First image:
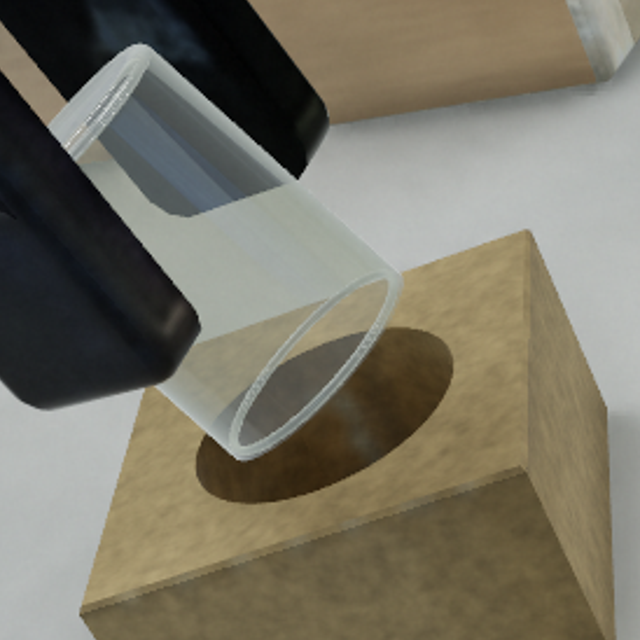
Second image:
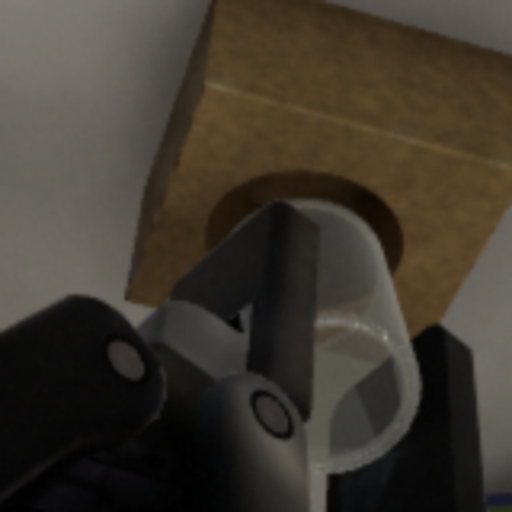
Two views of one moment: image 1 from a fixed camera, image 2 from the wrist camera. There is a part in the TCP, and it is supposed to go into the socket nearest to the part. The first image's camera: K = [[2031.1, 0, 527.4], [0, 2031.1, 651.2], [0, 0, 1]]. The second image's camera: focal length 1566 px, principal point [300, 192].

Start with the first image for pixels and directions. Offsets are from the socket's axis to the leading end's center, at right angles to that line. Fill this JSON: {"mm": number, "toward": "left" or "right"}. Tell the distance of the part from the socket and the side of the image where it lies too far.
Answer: {"mm": 1.6, "toward": "right"}

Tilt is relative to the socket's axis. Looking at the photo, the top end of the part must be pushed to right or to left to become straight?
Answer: right

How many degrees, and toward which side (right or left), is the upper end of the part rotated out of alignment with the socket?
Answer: 20° to the left

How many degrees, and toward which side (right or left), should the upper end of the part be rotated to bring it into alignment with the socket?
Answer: 20° to the right

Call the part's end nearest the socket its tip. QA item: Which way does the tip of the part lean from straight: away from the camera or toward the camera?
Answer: The tip leans 10° toward the camera.
